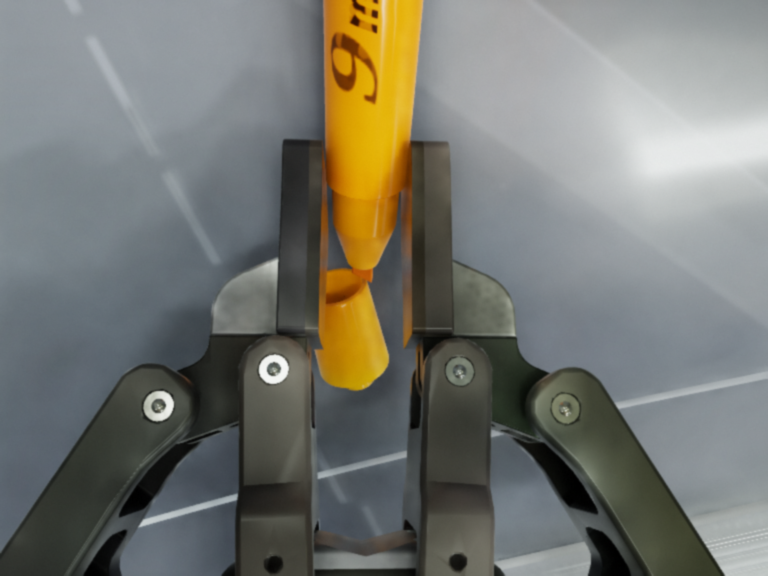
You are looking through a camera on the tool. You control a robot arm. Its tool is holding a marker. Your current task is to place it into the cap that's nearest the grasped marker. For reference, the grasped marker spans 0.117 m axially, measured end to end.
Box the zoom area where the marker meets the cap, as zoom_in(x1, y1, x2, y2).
zoom_in(250, 140, 450, 340)
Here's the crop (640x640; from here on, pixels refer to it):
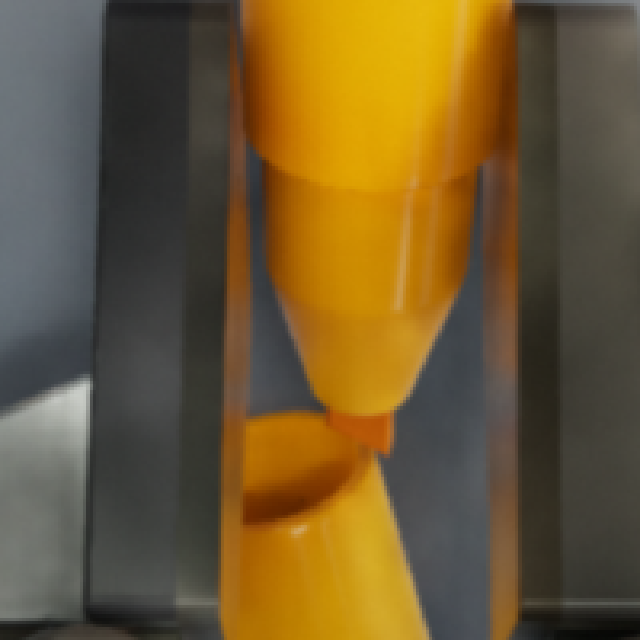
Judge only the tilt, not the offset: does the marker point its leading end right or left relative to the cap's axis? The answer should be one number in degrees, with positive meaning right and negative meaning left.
-12
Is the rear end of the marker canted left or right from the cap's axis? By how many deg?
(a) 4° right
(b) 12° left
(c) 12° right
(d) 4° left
c
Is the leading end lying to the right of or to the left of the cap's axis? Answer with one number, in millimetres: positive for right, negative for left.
7
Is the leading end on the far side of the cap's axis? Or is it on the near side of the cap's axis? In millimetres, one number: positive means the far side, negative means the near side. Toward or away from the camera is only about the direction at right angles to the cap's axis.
-4
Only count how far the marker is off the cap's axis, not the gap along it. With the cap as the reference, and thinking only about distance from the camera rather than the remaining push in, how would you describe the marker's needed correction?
Further from the camera
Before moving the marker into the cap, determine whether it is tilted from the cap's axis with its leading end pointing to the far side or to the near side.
Far side
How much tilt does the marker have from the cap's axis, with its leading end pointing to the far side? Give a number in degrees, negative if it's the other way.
6
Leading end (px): (366, 445)
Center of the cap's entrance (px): (268, 469)
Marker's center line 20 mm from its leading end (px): (376, 208)
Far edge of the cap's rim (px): (258, 422)
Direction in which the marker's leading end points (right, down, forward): [-0.05, 0.78, 0.62]
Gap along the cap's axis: 2 mm
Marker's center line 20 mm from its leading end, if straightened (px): (310, 203)
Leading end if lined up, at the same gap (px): (261, 443)
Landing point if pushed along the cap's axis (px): (373, 472)
